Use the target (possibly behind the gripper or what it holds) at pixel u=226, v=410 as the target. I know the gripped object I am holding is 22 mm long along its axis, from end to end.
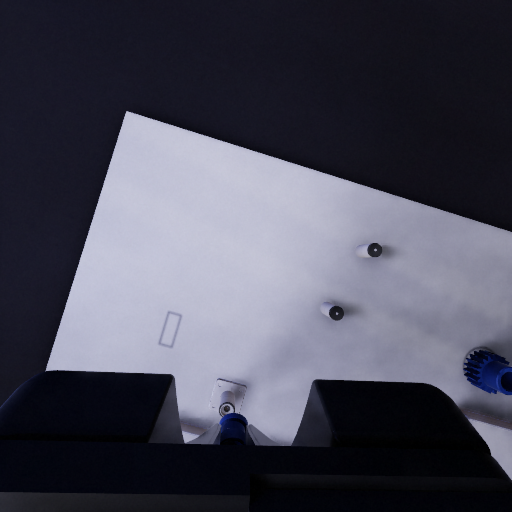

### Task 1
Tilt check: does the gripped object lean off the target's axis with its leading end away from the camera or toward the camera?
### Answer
Toward
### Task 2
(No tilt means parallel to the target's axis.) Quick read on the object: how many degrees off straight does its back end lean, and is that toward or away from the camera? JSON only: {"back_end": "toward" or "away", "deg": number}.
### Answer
{"back_end": "away", "deg": 15.1}
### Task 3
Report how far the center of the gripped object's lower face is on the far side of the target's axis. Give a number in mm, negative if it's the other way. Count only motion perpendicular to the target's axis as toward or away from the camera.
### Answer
0.4
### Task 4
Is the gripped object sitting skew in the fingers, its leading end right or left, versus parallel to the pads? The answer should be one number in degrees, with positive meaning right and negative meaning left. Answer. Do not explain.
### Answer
0.0
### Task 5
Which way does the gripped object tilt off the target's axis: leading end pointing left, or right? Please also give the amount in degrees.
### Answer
Right, 0.9°
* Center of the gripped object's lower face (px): (233, 424)
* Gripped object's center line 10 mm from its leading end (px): (232, 441)
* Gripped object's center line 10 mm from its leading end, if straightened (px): (233, 436)
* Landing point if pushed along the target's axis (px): (233, 411)
